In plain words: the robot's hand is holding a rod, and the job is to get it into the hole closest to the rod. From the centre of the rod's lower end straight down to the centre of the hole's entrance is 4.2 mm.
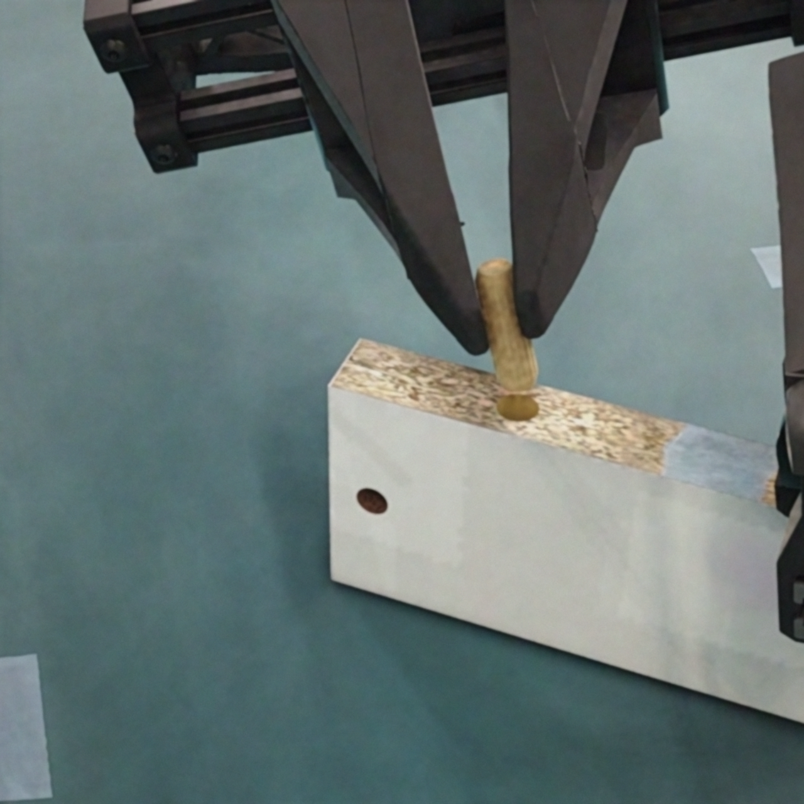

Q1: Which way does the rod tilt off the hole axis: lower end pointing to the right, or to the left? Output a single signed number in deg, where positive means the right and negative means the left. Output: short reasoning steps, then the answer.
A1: Lower end at x=519, y=384
20 mm back along its center line: x=498, y=289
If it were straight, that would be at x=527, y=298
The difference has a component of 29.8 px to the left
At about 5.64 px/mm, that's 29.8 / 5.64 = 5.3 mm
Its tail end leans asin(5.3 / 20) = 15° that way, so its lower end points to the right
So: 15
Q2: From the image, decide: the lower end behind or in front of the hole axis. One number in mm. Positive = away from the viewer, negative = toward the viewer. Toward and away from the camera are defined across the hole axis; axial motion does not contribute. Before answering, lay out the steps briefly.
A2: Lower end at x=519, y=384, hole at x=517, y=408
Gap along the axis ≈ 4.2 mm
Pushed straight in, it lands at x=517, y=401
Its miss has a component of 6.4 px away from the viewer
Scale that way ≈ 3.54 px/mm
Offset = 6.4 / 3.54 = 1.8 mm
So: 1.8
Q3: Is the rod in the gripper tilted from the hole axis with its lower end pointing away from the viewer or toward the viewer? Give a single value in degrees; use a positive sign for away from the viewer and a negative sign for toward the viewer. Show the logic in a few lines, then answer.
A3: If it were straight, the rod would be seen about 50° from end-on
It's seen about 60° from end-on
Its tail end leans 60 - 50 = 10° away from the viewer, so its lower end points toward the viewer
So: -10
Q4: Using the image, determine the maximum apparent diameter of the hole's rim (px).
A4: 44
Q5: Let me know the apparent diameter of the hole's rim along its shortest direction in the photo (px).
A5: 28
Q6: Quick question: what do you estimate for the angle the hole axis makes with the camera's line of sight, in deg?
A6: 49
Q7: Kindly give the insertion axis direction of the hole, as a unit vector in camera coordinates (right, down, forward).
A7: [-0.03, 0.75, 0.66]
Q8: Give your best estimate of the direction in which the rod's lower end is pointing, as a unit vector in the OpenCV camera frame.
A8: [0.22, 0.84, 0.50]
